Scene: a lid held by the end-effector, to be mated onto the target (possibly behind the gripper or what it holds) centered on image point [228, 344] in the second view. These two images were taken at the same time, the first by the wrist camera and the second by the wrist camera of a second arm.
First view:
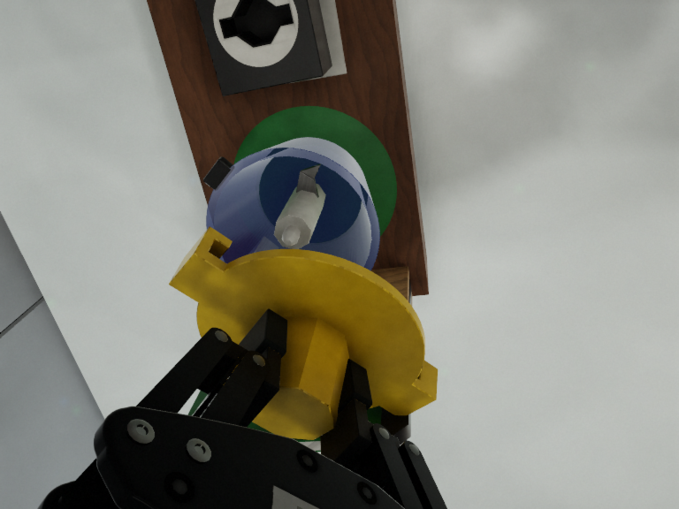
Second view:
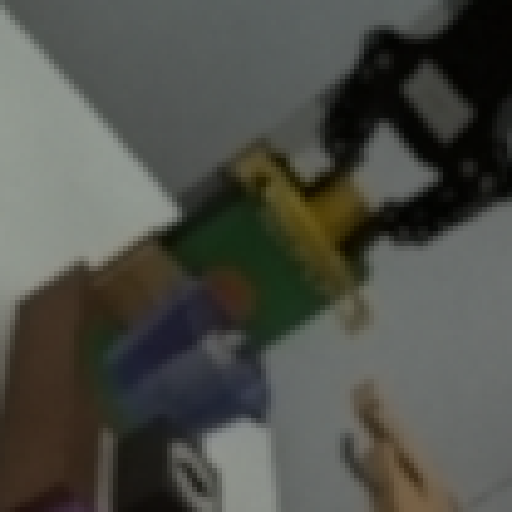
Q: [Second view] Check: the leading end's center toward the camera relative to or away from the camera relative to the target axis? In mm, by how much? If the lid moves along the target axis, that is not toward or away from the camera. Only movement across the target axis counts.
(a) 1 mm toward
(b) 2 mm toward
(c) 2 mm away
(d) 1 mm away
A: c
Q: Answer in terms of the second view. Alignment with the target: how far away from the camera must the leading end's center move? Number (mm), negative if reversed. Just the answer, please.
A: -2
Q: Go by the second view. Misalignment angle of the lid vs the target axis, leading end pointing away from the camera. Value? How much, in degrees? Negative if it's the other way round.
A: -15
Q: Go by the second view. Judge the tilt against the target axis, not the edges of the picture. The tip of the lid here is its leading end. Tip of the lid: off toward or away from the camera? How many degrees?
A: Toward, 15°
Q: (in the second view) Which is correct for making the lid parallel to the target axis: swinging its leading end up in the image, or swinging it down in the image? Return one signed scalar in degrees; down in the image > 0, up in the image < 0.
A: -1
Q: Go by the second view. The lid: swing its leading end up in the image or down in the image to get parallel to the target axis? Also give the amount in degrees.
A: 1 degree up
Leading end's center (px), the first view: (316, 315)
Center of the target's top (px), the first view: (291, 233)
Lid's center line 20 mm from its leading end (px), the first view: (302, 365)
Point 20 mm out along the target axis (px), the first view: (280, 257)
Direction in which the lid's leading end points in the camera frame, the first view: [0.17, -0.65, 0.74]
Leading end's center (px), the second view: (293, 251)
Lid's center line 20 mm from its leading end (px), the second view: (332, 222)
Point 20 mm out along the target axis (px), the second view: (267, 319)
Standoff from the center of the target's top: 44 mm
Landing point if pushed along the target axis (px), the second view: (208, 308)
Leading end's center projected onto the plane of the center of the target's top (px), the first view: (334, 253)
